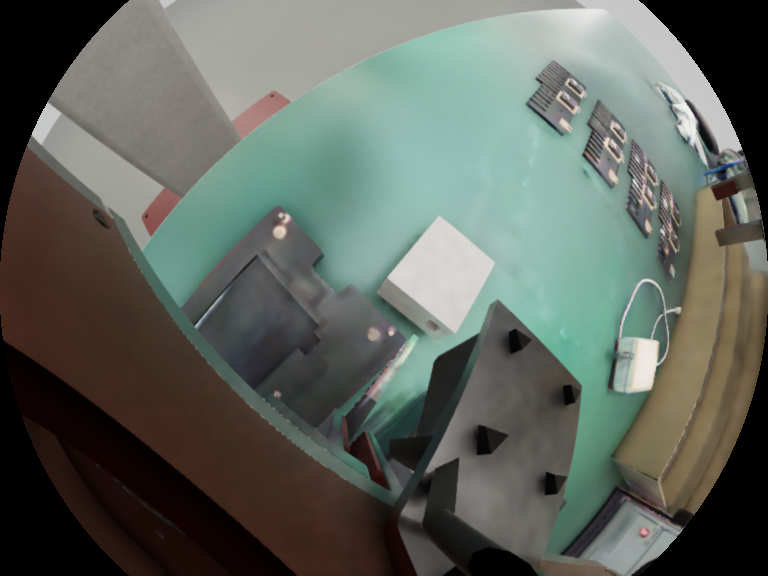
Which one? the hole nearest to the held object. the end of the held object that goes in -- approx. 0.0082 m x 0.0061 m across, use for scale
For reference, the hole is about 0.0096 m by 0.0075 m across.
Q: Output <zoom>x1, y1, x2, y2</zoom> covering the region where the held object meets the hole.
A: <zoom>360, 280, 490, 410</zoom>
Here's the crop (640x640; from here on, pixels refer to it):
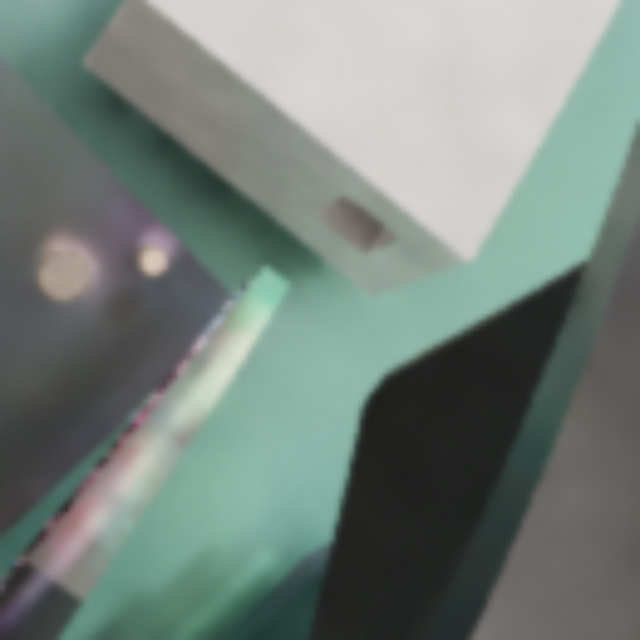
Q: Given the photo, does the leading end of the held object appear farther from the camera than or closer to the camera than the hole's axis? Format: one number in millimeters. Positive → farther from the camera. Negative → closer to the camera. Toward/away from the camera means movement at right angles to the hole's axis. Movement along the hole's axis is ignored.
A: -2.9
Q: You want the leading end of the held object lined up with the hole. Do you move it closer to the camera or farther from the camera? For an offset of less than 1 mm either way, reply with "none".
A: Farther
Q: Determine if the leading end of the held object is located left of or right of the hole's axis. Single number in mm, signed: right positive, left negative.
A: -4.4
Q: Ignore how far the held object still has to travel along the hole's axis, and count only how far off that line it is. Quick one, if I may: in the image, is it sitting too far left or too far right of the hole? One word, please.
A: left
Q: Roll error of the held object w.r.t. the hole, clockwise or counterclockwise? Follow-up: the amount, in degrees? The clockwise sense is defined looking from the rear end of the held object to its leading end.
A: Unclear from this view: probably between 16.0° clockwise and 13.0° counterclockwise. A closer look or another angle would help.
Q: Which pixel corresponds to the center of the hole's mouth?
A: (355, 226)
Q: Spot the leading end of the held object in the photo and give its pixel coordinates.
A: (266, 283)
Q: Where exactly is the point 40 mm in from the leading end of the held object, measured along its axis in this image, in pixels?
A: (34, 606)
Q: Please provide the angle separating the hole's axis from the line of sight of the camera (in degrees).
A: 66.6°
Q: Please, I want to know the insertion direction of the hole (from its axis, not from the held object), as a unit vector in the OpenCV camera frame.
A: [0.58, -0.71, 0.40]
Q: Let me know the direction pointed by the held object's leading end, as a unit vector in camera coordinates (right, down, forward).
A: [0.57, -0.70, 0.42]
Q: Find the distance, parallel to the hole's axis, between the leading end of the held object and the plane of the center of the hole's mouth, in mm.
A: 12.1 mm
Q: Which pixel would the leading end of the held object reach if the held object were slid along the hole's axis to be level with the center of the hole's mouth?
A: (327, 194)
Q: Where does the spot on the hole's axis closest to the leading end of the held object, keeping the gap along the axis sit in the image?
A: (295, 314)
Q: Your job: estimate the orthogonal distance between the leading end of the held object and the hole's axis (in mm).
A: 5.3 mm
